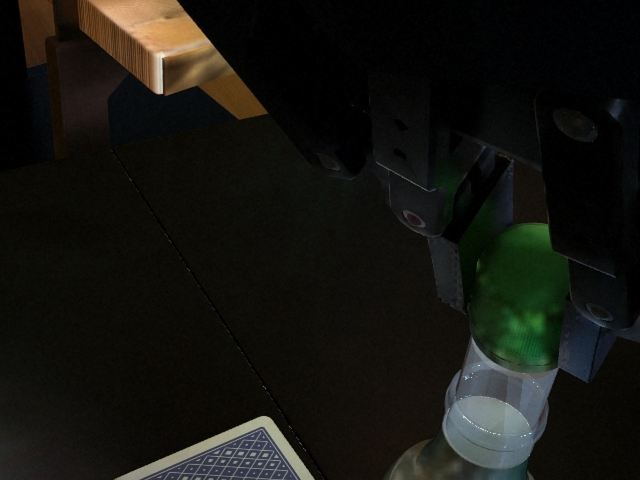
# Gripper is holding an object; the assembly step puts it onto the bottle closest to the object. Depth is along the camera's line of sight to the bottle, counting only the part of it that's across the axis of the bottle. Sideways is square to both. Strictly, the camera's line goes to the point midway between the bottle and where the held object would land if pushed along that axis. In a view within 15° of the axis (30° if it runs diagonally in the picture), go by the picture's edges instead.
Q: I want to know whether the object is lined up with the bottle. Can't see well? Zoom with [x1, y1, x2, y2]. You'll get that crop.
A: [430, 190, 640, 400]
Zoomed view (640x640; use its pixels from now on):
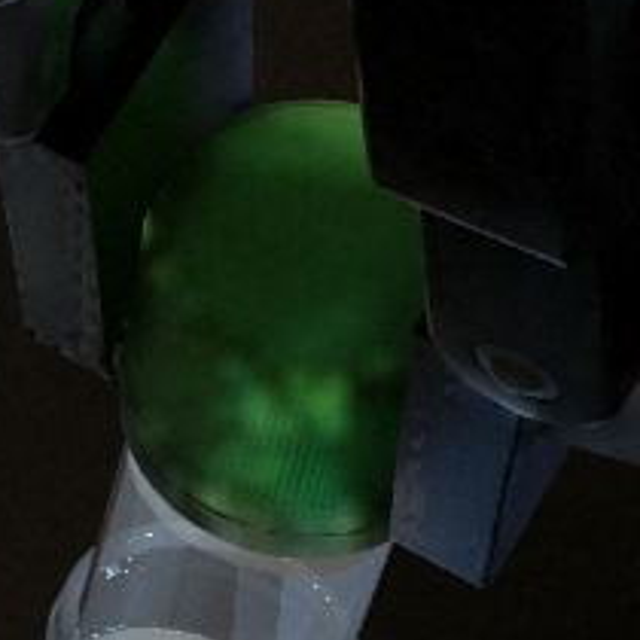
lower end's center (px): (289, 414)
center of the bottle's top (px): (264, 469)
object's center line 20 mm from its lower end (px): (326, 254)
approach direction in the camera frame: [-0.09, 0.76, 0.64]
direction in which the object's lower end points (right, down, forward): [0.04, 0.62, 0.78]
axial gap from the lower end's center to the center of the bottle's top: 5.0 mm
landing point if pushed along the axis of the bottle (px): (274, 461)

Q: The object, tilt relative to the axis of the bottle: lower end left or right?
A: right

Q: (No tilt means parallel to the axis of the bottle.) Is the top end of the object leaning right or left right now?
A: Left

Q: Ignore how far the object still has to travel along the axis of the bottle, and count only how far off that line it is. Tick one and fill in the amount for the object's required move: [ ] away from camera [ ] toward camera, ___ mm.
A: Toward camera, 1.2 mm

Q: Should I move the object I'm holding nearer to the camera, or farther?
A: I should move it nearer.

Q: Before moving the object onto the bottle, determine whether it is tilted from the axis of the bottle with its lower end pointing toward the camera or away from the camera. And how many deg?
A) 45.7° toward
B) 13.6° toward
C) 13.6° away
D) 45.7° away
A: C

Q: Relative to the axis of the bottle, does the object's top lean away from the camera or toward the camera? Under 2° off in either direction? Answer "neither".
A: toward
